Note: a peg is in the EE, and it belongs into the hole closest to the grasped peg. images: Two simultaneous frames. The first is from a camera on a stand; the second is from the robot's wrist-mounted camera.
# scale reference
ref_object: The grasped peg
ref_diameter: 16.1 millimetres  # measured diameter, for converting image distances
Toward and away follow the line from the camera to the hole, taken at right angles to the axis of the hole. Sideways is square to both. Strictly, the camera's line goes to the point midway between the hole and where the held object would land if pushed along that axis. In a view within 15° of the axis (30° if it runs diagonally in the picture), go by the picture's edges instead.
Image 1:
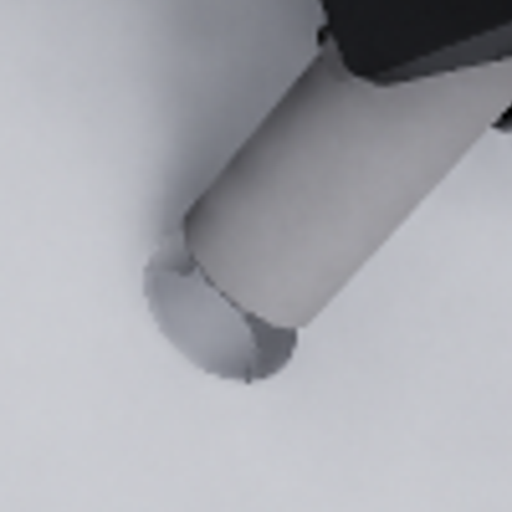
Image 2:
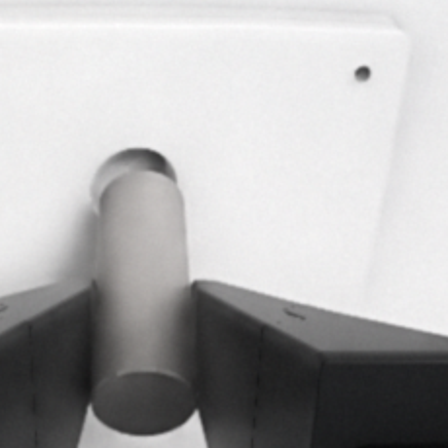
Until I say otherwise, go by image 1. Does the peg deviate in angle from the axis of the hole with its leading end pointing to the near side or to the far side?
Near side
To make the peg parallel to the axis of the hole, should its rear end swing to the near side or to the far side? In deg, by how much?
Near side, 17°
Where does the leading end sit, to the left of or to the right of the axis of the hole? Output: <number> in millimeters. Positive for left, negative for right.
0.6
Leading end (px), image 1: (246, 269)
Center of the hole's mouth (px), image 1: (223, 304)
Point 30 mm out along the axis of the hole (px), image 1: (393, 119)
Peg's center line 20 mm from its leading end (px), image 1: (377, 120)
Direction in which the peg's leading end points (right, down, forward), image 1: [-0.55, 0.67, 0.50]
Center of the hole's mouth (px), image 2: (134, 189)
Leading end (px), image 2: (141, 204)
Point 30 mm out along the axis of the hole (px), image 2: (177, 265)
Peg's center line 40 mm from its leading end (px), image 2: (143, 360)
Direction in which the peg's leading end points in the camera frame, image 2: [0.01, -0.68, 0.73]
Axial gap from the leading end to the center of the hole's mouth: 5.4 mm
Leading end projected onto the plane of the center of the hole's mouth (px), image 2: (134, 192)
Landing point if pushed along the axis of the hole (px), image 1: (219, 299)
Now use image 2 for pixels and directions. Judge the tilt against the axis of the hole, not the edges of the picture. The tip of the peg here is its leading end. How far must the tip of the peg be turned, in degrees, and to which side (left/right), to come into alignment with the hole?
17 degrees, left
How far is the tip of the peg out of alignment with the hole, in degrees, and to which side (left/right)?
17 degrees, right
